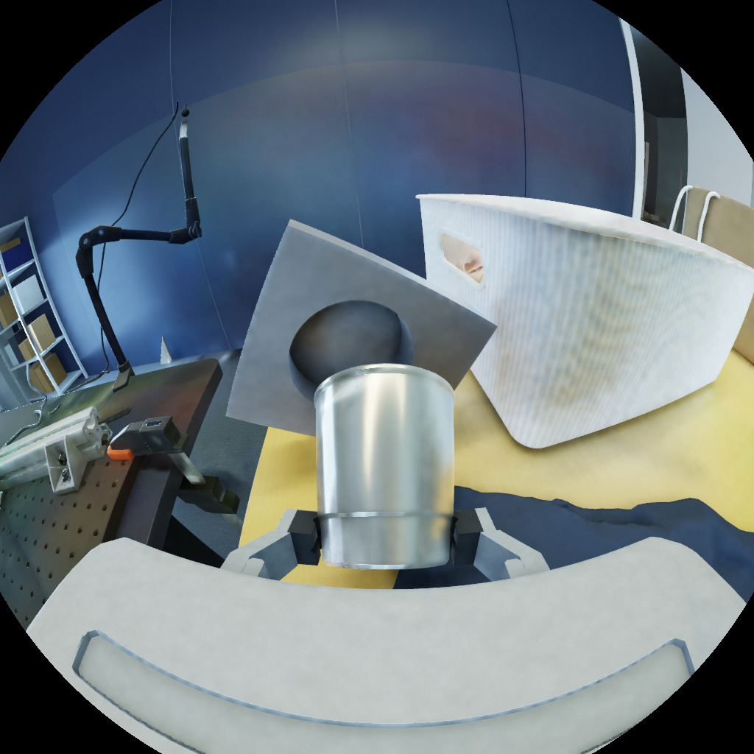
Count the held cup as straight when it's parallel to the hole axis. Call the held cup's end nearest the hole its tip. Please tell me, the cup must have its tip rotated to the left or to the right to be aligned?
To the left.
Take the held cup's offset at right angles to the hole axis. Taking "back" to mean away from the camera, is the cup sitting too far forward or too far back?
too far back
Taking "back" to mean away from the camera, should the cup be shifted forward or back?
forward
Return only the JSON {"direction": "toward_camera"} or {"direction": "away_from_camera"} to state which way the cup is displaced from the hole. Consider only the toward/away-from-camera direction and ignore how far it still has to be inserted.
{"direction": "away_from_camera"}
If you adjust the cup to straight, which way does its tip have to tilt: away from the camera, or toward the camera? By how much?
Away from the camera, 18 degrees
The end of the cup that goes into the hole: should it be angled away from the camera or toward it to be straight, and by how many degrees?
Away from the camera, 18°
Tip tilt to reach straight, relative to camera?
18° away from the camera.
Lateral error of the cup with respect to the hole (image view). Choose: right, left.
Right
